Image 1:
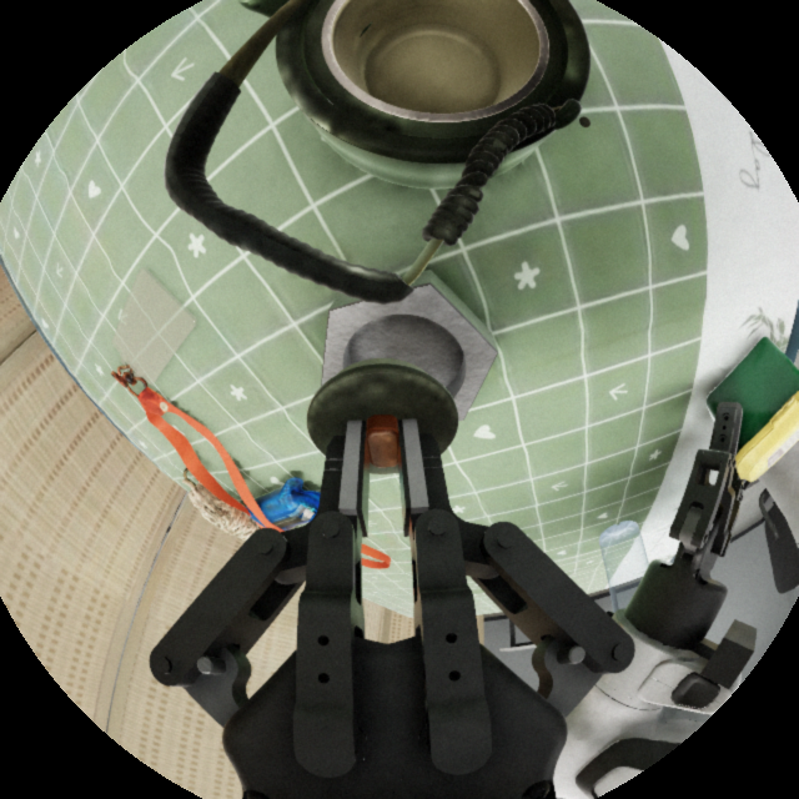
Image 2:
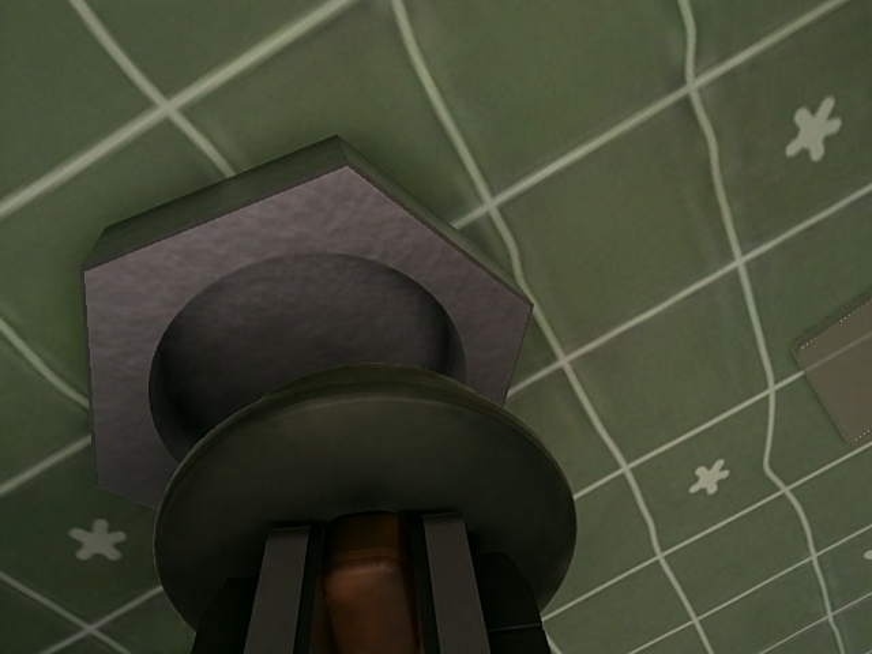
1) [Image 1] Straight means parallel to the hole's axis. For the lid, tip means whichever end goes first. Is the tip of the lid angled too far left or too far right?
Too far left
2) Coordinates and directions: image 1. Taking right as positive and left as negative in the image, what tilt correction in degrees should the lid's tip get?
7°
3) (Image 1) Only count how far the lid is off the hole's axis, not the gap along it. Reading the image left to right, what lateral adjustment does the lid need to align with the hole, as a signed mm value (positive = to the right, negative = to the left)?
+7.0 mm
